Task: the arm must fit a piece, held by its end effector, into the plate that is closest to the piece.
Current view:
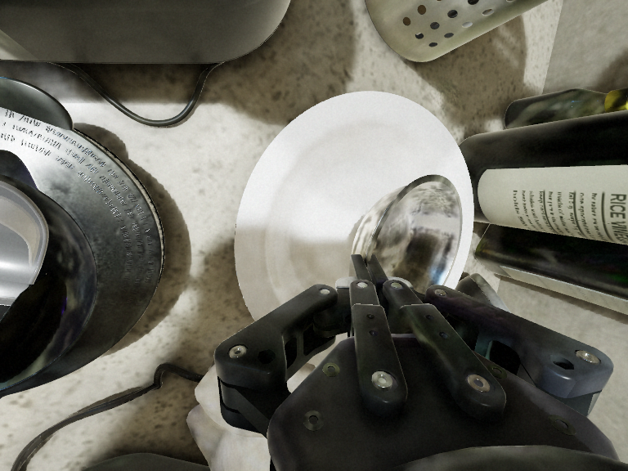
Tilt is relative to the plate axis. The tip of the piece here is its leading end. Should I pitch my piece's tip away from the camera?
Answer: Yes.
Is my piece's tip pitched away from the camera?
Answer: No.
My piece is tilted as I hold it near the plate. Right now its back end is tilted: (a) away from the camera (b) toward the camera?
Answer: a
